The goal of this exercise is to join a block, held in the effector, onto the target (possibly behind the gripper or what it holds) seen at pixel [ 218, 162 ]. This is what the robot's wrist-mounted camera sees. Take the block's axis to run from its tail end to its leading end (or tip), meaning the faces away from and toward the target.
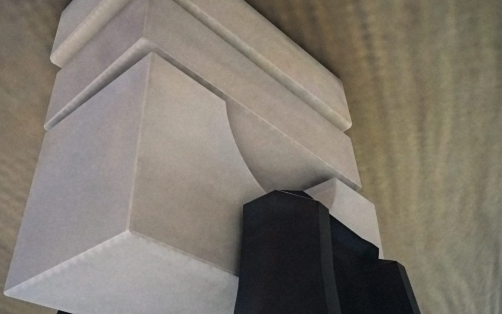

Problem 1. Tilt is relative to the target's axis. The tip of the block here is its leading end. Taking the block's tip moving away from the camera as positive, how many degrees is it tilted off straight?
-3°
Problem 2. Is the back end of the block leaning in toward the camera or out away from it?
away
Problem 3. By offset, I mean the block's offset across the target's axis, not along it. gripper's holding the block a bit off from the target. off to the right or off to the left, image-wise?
to the right
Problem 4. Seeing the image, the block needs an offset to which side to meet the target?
The left
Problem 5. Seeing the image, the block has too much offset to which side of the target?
The right
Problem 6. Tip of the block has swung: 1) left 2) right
2
